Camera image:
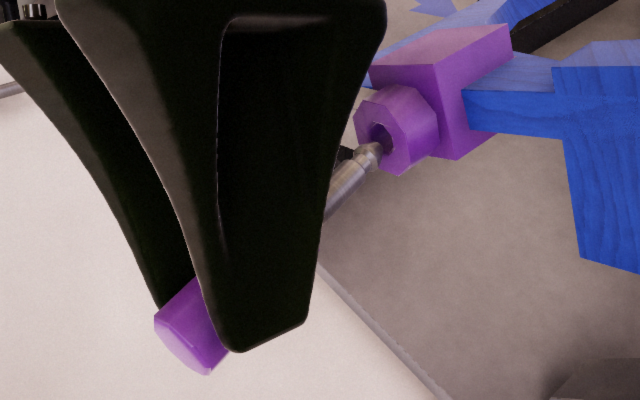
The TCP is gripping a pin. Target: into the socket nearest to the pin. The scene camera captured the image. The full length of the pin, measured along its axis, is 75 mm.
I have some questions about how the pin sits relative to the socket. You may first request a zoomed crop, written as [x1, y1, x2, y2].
[270, 80, 420, 230]
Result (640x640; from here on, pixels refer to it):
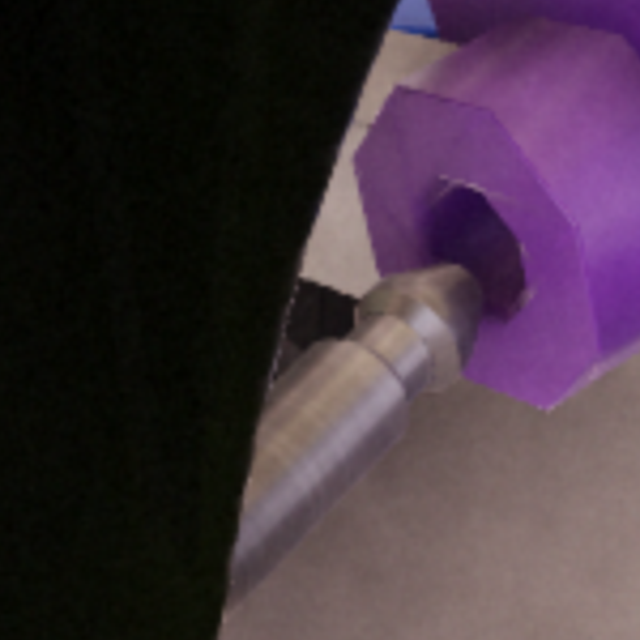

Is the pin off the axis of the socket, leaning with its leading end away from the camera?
Yes

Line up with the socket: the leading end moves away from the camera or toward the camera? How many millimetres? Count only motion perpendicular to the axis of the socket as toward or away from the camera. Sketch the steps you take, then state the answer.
Leading end at (458, 287), socket at (470, 249)
Gap along the axis ≈ 2.0 mm
Pushed straight in, it lands at (480, 273)
Its miss has a component of 4.4 px away from the camera
Scale that way ≈ 8.33 px/mm
Offset = 4.4 / 8.33 = 0.5 mm
So: Toward, 0.5 mm

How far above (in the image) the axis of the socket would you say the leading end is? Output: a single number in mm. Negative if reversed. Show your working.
Leading end at (458, 287), socket at (470, 249)
Gap along the axis ≈ 2.0 mm
Pushed straight in, it lands at (480, 273)
Its miss has a component of 26.0 px down in the image
Scale that way ≈ 15.3 px/mm
Offset = 26.0 / 15.3 = 1.7 mm
So: -1.7

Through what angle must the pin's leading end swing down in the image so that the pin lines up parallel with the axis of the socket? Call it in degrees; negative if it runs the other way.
10

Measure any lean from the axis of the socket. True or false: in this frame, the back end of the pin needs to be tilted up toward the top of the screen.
True
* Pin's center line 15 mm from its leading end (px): (326, 421)
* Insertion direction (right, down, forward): [0.76, -0.50, 0.41]
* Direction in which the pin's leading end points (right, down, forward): [0.60, -0.60, 0.53]
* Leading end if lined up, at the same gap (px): (448, 263)
